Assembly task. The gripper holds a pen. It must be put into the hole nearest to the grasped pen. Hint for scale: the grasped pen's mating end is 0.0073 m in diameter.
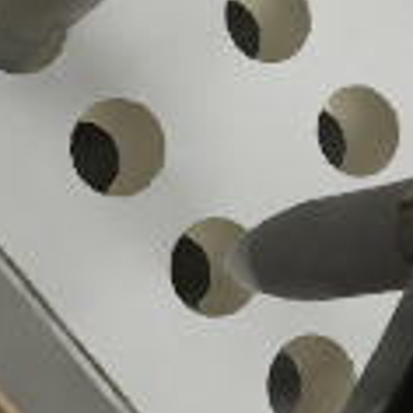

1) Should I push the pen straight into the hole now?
No. Move the pen 2.0 mm away from the viewer. Then push it straight in.
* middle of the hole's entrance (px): (216, 266)
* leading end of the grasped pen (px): (233, 264)
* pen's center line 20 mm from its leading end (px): (309, 251)
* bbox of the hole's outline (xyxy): [169, 217, 262, 317]
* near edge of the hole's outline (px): (169, 276)
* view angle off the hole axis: 21.8°
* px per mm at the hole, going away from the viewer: 7.9
